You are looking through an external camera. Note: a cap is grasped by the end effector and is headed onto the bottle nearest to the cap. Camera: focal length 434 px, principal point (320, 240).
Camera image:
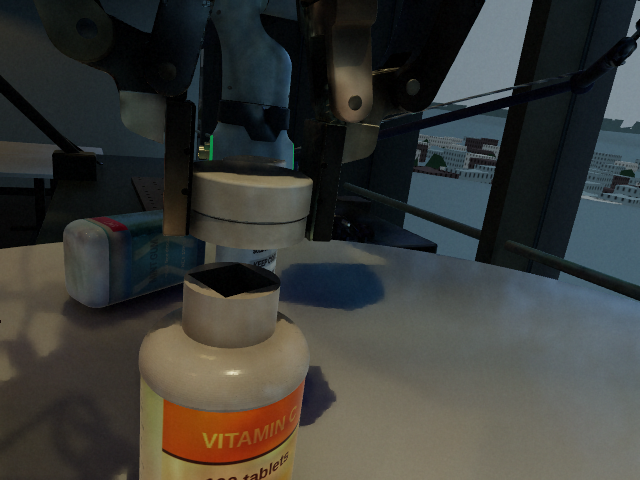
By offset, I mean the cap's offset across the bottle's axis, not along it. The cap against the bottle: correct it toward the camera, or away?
toward the camera
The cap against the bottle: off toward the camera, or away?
away
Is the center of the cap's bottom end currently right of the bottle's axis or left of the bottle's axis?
right
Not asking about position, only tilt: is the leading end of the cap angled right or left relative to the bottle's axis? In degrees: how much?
0 degrees
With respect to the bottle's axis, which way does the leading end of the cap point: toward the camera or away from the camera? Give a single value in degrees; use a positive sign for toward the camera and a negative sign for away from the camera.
-1
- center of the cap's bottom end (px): (246, 229)
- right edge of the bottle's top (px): (281, 281)
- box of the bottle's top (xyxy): [183, 261, 280, 299]
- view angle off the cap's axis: 73 degrees
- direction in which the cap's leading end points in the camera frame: [-0.13, 0.94, 0.30]
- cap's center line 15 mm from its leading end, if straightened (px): (250, 183)
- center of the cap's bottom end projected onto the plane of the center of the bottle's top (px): (242, 275)
